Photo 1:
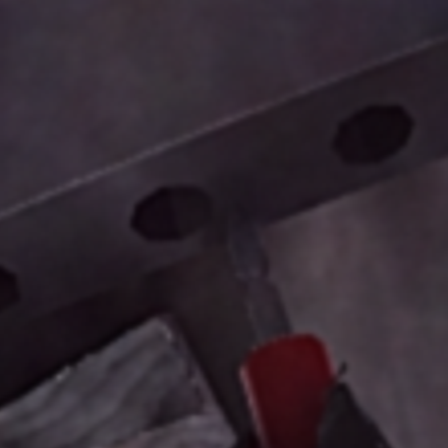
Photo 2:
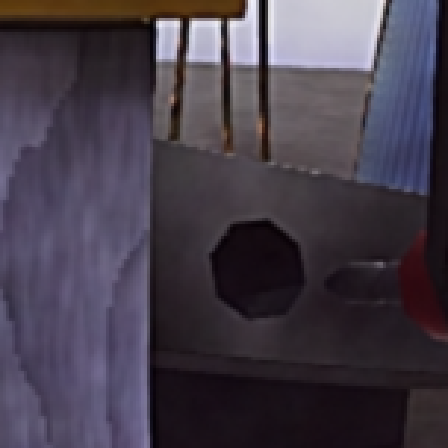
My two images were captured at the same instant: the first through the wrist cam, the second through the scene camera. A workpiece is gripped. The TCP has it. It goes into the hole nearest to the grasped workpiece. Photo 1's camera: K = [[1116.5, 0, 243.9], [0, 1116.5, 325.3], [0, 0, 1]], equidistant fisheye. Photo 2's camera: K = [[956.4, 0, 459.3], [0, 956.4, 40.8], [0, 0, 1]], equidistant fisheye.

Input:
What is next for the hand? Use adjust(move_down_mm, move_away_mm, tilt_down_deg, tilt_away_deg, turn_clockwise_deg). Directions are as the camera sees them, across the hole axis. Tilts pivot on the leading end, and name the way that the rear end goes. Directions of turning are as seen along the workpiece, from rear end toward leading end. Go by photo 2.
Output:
adjust(-4.6, -10.4, -5, 3, 0)
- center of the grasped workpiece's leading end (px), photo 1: [234, 204]
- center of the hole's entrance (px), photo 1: [172, 214]
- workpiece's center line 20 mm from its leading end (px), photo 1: [263, 295]
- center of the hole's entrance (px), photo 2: [258, 269]
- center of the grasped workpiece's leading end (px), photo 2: [331, 283]
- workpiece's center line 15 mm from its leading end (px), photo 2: [379, 283]
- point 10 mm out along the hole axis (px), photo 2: [287, 262]
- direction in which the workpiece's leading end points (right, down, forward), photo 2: [-0.57, 0.22, 0.79]
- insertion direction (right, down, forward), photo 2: [-0.58, 0.31, 0.75]
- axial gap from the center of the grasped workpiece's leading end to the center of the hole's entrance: 3 mm
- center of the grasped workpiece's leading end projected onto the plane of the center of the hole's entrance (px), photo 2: [323, 285]
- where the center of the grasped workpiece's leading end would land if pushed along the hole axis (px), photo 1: [230, 194]
